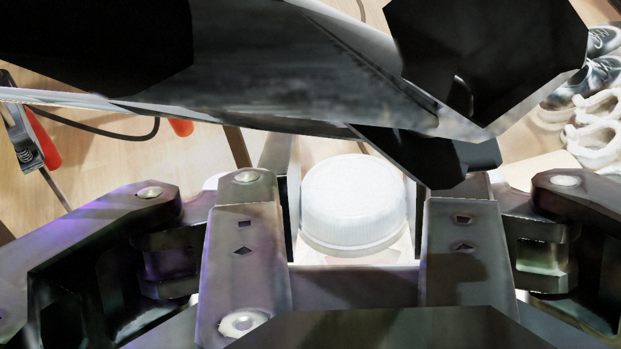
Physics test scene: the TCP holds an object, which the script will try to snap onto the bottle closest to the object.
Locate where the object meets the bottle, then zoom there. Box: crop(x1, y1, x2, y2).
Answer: crop(240, 130, 440, 330)
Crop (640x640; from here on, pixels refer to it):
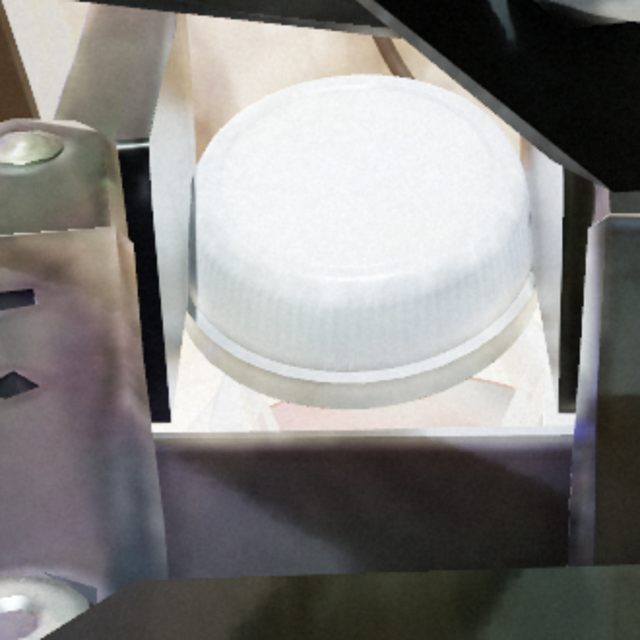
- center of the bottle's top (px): (388, 367)
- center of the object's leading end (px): (358, 275)
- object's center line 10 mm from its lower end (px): (354, 186)
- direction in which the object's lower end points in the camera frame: [0.07, 0.75, 0.66]
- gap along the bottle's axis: 4.9 mm
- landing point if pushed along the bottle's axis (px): (361, 308)
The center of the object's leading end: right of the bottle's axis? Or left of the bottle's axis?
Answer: left
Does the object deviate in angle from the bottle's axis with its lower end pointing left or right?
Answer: left
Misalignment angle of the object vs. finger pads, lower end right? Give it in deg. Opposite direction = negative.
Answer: 0
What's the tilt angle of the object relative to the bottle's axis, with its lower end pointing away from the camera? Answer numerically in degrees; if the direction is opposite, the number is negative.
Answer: -11
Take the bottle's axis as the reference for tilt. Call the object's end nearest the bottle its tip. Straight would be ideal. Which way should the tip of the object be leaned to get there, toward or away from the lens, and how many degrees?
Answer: Away from the lens, 11°
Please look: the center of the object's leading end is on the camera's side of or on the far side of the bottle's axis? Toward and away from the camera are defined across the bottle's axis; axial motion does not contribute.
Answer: far side
